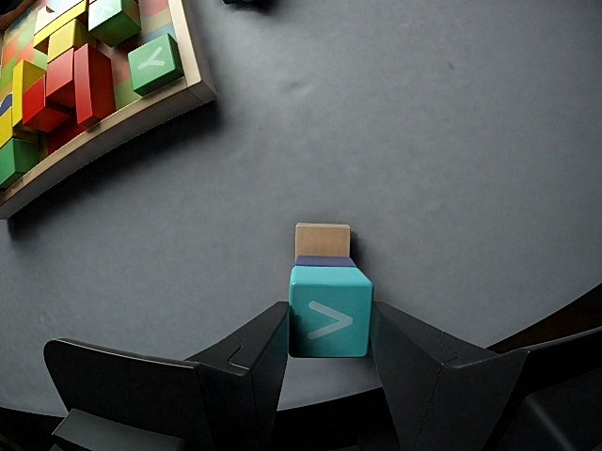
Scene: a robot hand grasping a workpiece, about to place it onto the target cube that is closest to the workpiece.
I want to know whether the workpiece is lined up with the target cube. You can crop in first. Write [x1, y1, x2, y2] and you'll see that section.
[290, 240, 410, 360]
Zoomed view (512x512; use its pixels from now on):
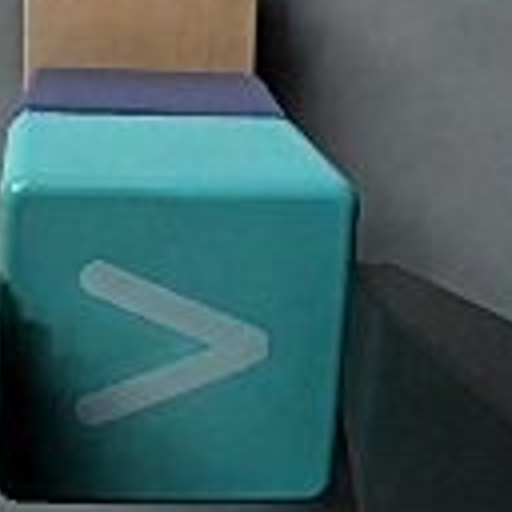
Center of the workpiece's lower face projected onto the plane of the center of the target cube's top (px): (147,244)
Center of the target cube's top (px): (147,247)
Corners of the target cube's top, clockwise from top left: (11,105), (294,115), (275,378), (3,369)
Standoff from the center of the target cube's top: 3 mm
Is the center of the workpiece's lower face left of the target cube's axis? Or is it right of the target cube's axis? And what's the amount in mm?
0 mm
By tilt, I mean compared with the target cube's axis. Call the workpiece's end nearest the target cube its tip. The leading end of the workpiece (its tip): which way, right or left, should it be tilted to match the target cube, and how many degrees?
Right, 3.1°
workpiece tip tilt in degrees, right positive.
-3.1
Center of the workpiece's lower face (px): (148,252)
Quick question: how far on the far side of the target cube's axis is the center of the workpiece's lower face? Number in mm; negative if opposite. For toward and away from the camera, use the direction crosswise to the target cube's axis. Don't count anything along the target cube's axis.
0
